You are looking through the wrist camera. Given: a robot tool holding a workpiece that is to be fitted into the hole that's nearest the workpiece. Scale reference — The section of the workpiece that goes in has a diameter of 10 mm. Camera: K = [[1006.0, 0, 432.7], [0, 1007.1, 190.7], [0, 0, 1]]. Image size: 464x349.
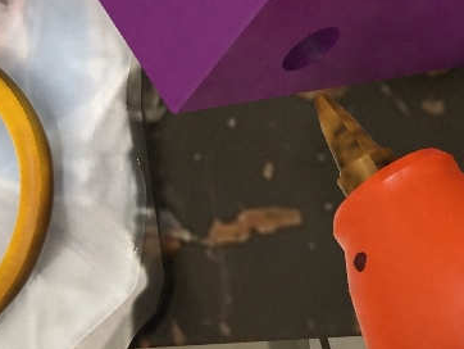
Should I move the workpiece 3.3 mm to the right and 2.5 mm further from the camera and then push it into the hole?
No. Swing the workpiece's rear end 4 degrees further from the camera, pivoting on its leading end. Then make that move, and slide it straight in.
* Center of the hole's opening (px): (311, 49)
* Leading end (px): (320, 97)
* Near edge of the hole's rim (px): (304, 38)
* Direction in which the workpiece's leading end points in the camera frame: [-0.53, -0.81, 0.26]
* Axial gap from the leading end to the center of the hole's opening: 8.7 mm
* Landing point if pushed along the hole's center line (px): (291, 55)
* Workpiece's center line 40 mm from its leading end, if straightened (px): (460, 302)
